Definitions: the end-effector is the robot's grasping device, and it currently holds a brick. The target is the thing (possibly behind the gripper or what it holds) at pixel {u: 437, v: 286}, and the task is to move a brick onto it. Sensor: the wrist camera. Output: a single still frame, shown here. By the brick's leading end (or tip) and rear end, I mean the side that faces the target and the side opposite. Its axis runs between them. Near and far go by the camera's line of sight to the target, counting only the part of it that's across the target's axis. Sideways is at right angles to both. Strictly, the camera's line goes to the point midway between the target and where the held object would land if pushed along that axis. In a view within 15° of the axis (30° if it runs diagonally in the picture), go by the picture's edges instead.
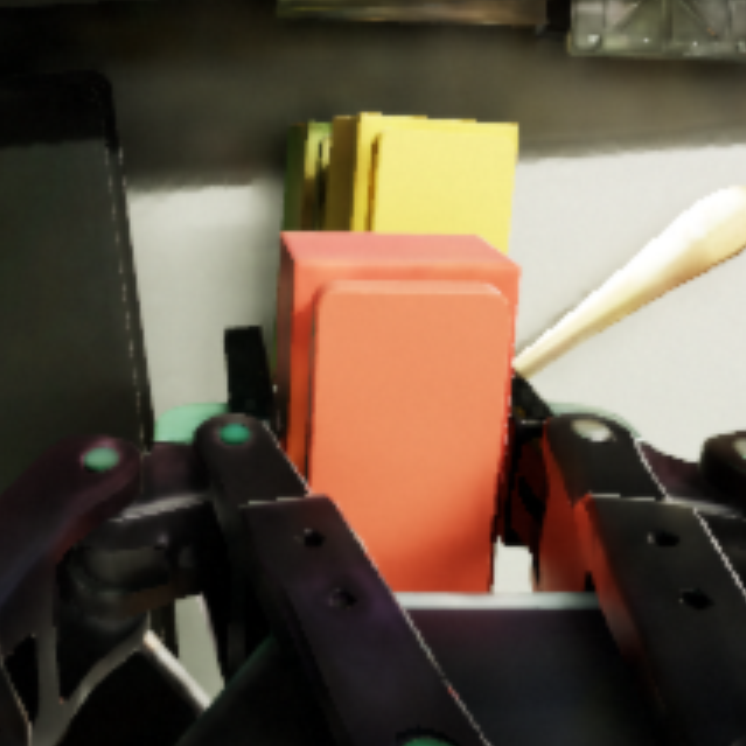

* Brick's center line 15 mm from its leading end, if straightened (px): (400, 443)
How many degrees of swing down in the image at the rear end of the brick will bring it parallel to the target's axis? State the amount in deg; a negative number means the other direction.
-10.9
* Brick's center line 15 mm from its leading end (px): (388, 457)
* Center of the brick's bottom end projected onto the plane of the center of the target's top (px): (339, 388)
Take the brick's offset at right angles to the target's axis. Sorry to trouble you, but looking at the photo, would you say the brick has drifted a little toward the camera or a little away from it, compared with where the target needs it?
toward
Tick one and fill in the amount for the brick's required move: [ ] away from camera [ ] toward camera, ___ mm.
Away from camera, 6 mm
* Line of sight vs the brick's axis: 27.3°
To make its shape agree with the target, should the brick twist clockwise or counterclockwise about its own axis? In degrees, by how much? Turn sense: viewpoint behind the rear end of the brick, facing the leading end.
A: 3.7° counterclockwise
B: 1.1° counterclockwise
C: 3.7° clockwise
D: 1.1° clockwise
C
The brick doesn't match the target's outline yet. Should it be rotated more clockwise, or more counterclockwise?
It should be rotated more clockwise.
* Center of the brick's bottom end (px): (368, 414)
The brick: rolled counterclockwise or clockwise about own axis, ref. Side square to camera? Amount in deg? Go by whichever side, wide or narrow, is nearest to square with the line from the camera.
25.8° clockwise
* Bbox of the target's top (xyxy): [355, 125, 519, 442]
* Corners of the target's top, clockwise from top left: (379, 125), (519, 135), (494, 442), (355, 436)
